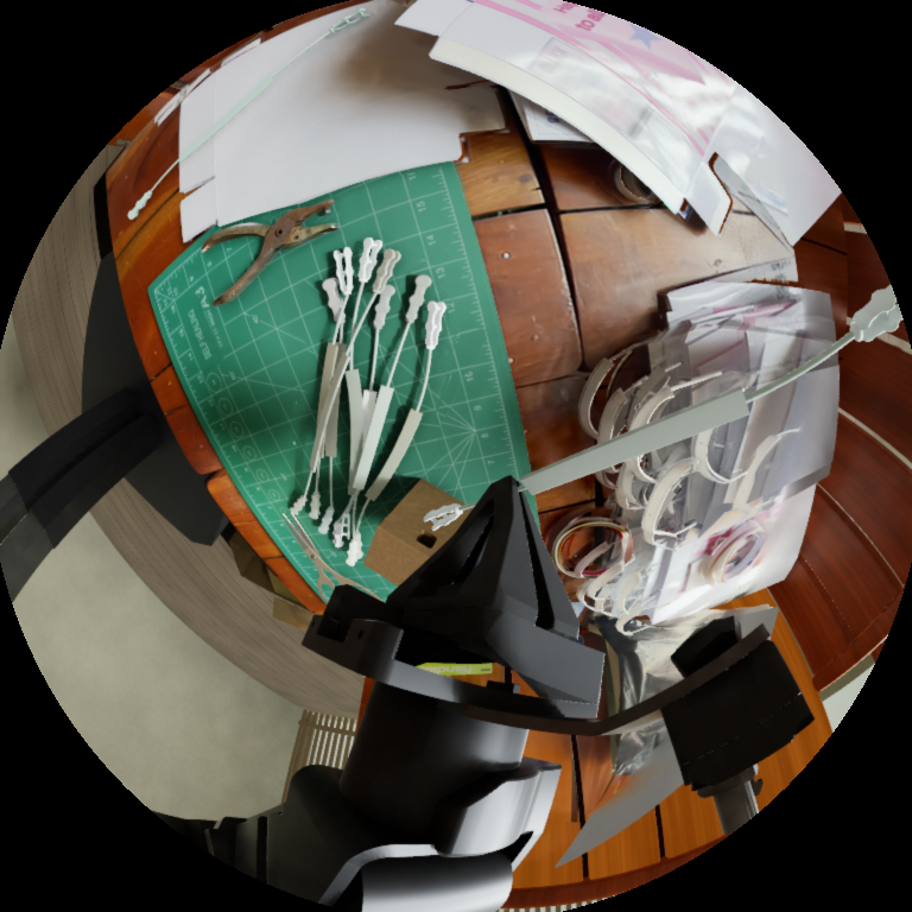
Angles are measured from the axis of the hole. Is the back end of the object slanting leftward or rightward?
It slants rightward.
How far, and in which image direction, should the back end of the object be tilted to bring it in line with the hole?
20.7° to the left
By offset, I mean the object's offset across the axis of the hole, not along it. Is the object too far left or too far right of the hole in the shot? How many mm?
Left, 4 mm
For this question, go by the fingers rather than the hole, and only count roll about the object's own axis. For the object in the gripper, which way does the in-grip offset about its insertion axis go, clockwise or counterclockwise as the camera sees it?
clockwise
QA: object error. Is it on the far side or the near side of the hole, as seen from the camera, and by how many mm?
Near side, 9 mm
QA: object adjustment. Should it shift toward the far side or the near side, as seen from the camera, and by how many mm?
Far side, 9 mm
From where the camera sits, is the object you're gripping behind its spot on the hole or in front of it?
In front
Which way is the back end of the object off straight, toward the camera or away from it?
Toward the camera, by 22.7°.
